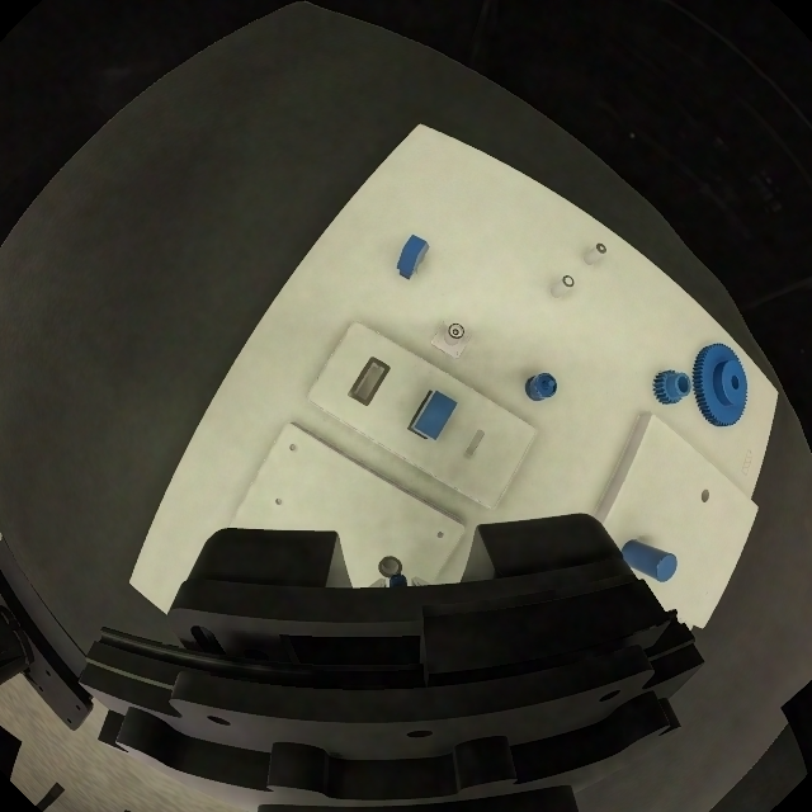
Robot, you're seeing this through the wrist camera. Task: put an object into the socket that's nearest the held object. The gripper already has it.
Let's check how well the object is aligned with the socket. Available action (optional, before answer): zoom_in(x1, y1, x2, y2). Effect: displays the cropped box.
zoom_in(330, 510, 460, 640)
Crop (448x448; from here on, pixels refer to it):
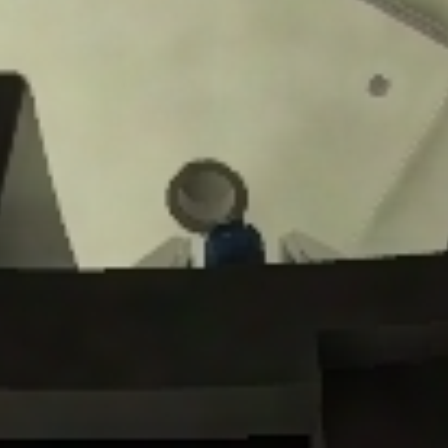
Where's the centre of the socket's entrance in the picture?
(207, 198)
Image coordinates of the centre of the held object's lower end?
(234, 244)
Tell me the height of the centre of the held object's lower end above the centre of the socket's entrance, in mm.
22.0 mm
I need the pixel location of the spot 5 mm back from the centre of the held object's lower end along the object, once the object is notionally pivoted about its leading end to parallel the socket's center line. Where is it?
(235, 258)
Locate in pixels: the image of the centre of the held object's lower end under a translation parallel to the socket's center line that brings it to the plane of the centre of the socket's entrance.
(229, 194)
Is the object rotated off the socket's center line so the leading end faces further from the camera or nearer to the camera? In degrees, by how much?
Unclear from this view: probably between 27° nearer and 3° further. I'd look again from closer, or from another side.
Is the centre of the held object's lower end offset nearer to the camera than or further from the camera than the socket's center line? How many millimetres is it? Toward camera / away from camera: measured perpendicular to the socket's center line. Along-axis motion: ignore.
nearer, 0.6 mm
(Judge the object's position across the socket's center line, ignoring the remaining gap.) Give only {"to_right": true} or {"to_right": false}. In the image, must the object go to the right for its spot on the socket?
{"to_right": false}
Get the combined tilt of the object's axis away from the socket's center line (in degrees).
5°
